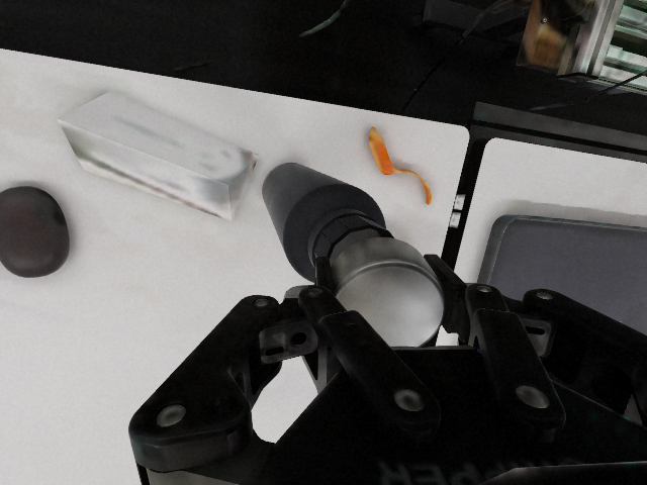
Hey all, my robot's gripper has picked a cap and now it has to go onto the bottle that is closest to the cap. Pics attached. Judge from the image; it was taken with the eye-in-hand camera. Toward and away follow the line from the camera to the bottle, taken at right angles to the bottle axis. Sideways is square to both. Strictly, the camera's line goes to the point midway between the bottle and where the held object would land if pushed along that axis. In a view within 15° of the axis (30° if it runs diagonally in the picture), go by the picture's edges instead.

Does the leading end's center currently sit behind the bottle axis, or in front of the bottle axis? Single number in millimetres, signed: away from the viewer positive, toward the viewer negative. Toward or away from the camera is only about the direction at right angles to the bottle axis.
3.4

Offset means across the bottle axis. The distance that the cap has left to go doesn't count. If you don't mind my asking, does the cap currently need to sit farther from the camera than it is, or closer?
closer

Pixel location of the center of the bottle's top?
(364, 265)

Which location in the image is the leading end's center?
(378, 284)

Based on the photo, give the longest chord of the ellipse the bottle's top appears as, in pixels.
83 px

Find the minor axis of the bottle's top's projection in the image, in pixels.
72 px

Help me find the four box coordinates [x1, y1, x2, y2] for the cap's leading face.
[326, 236, 430, 327]

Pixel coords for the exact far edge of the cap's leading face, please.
(408, 317)

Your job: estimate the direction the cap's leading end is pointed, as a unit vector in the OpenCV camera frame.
[-0.01, -0.39, 0.92]

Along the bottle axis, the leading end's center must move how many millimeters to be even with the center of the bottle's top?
16.8 mm

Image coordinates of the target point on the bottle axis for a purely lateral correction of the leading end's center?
(376, 277)

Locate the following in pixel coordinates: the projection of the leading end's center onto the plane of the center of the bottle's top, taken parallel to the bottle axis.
(365, 271)
